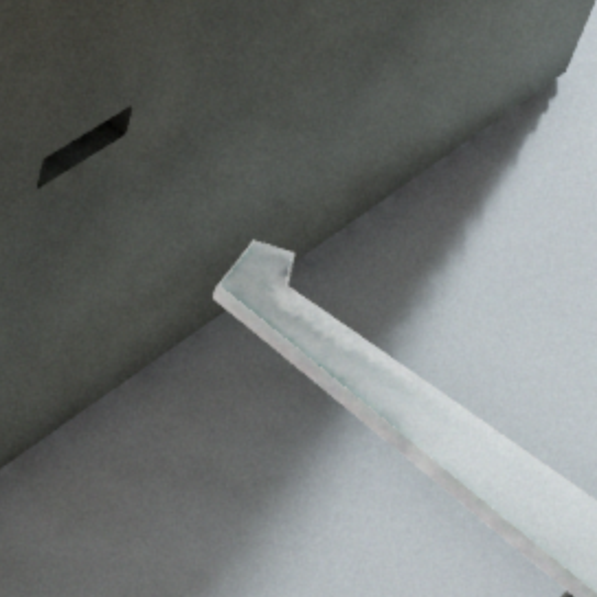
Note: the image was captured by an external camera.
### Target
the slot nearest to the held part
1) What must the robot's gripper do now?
Swing the held part's back end 3.2 degrees farther from the camera, pivoting on its leading end. Move the held part 0.1 cm up in the image and 0.3 cm closer to the camera. Then guide it straight in.
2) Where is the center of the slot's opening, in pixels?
(85, 146)
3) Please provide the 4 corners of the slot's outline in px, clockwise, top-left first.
(42, 159), (133, 104), (126, 134), (36, 189)
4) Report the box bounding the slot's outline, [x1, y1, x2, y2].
[36, 104, 133, 189]
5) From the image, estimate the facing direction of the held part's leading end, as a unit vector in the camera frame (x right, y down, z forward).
[-0.64, -0.55, 0.53]
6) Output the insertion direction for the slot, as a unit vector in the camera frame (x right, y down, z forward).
[-0.66, -0.57, 0.49]
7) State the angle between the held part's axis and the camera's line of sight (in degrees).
66.1 degrees
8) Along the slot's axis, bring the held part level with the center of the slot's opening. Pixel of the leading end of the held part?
(96, 166)
